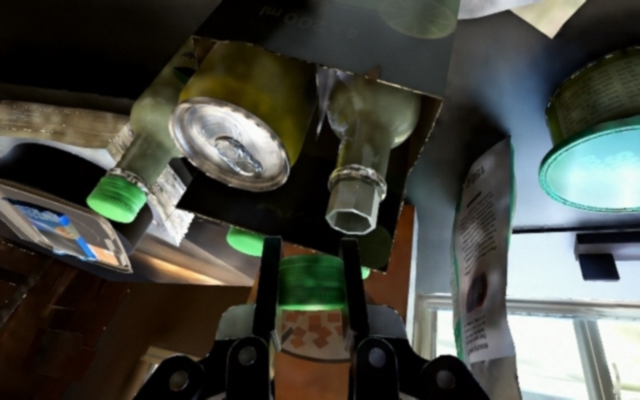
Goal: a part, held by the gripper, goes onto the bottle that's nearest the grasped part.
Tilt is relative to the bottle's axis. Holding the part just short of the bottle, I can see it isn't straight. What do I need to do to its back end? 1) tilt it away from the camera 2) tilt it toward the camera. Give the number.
2

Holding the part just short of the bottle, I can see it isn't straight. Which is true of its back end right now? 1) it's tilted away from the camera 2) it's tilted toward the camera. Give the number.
1

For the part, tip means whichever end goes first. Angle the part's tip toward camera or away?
away

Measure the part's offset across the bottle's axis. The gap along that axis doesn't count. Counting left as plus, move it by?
-11.5 mm

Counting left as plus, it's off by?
11.5 mm

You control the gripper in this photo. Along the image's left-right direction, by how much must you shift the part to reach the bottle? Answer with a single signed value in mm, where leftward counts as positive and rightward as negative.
-11.5 mm

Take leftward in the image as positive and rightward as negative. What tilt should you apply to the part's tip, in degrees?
-14°

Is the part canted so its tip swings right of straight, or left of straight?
Left

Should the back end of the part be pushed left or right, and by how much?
Left, 14°

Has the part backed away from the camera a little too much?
Yes

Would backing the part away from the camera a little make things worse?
Yes
